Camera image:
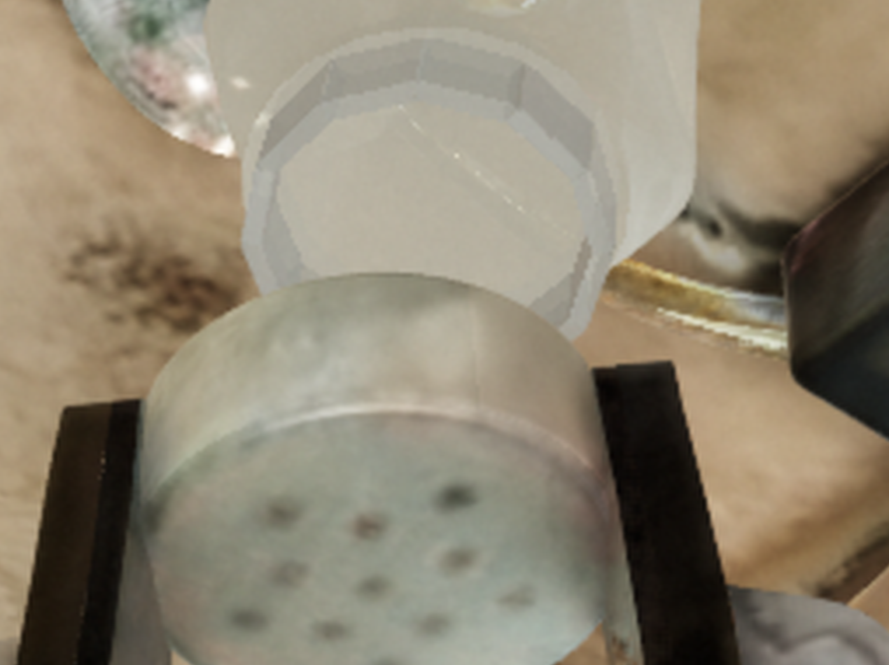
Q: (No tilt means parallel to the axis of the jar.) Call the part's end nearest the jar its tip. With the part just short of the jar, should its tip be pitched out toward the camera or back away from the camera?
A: Back away from the camera

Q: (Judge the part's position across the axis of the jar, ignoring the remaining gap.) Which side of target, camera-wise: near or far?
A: Far.

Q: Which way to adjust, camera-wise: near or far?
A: Near.

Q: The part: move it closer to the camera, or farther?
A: Closer

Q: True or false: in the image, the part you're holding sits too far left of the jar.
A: True

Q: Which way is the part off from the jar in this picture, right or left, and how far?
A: Left, 1.1 mm

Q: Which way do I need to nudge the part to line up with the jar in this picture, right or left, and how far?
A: Right, 1.1 mm

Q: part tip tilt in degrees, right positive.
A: -10

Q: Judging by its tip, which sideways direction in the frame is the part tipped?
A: Left
